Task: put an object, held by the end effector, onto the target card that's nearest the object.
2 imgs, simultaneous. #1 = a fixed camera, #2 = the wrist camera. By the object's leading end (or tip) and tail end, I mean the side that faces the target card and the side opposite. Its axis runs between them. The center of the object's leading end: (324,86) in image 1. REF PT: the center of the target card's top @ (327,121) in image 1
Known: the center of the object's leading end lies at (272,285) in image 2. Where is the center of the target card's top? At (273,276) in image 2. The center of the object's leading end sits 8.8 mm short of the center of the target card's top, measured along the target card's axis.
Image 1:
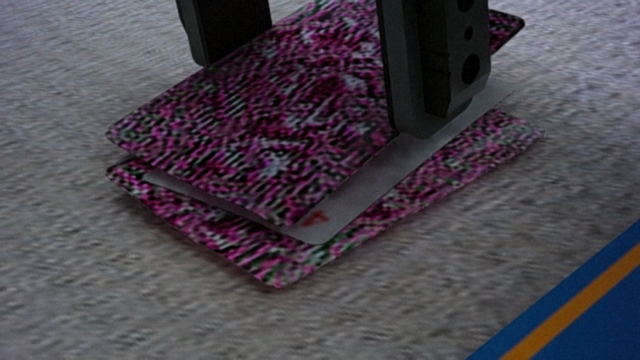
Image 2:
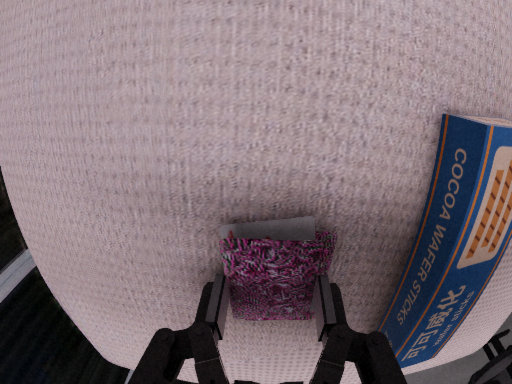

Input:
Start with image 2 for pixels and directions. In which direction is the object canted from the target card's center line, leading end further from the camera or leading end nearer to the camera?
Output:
Nearer

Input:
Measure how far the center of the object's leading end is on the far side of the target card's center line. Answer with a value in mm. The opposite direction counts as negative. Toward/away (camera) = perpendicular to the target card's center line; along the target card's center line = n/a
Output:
-0.2

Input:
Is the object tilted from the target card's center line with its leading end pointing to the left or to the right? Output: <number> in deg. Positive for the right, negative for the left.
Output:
-1

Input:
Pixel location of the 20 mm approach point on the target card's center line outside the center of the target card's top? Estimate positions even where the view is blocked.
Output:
(273,298)

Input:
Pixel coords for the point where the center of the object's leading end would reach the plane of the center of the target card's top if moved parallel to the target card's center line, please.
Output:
(272,276)

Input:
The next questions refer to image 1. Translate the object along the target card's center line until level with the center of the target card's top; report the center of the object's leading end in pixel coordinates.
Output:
(325,120)

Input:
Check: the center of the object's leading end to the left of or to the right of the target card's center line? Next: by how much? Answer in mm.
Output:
Left, 0.5 mm
